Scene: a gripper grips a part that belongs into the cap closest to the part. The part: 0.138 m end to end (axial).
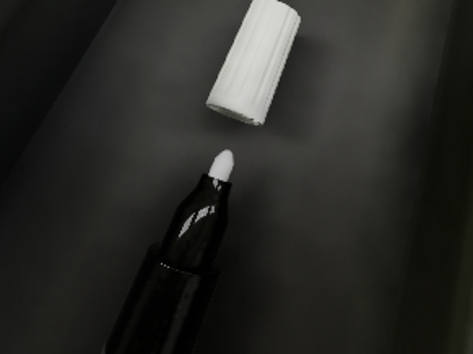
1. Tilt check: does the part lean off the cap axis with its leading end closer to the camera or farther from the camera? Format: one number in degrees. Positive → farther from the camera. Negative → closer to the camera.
0

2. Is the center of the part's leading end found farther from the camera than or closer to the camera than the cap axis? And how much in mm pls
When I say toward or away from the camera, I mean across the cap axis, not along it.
Unclear from this view: probably between 5 mm closer and 10 mm farther. A closer look or another angle would help.

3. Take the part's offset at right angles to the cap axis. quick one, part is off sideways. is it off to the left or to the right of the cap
to the right

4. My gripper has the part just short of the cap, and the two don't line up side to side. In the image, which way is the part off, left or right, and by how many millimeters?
Right, 2 mm

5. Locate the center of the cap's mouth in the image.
[234, 115]

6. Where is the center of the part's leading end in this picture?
[229, 149]

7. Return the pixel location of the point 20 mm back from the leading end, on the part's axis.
[188, 251]

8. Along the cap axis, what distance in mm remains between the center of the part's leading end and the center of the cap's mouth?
7 mm

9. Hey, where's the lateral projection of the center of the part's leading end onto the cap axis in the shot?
[221, 147]

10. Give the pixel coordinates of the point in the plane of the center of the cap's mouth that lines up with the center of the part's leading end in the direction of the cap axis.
[241, 118]
